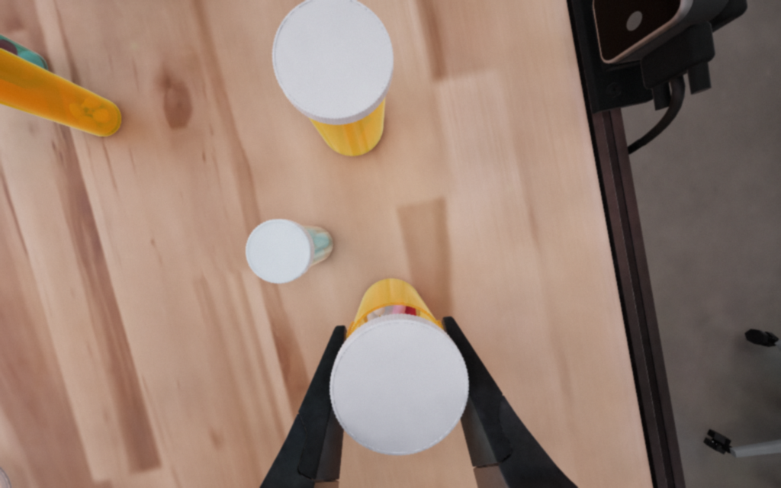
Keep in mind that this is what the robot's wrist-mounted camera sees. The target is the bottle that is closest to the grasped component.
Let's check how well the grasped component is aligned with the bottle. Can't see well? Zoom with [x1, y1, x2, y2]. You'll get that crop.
[270, 220, 490, 440]
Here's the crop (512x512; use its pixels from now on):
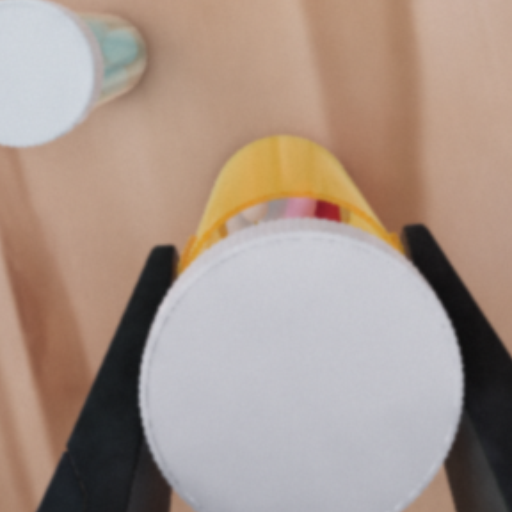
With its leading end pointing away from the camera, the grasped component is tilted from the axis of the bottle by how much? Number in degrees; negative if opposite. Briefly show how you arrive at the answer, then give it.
If it were straight, the grasped component would be seen about 29° from end-on
It's seen about 29° from end-on
Its back end leans 29 - 29 = 0°
=> 0
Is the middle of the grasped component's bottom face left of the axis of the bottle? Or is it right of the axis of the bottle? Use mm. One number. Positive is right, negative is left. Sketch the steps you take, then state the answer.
Leading end at [300, 368], bottle at [295, 310]
Gap along the axis ≈ 15.4 mm
Pushed straight on, it lands at [294, 320]
Its miss has a component of 2.1 px left
Scale that way ≈ 5.77 px/mm
Offset = 2.1 / 5.77 = 0.4 mm
=> -0.4
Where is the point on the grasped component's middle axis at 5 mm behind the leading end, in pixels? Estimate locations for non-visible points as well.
[302, 386]
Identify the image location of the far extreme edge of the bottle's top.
[309, 426]
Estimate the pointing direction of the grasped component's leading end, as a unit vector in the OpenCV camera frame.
[-0.04, -0.04, 1.00]
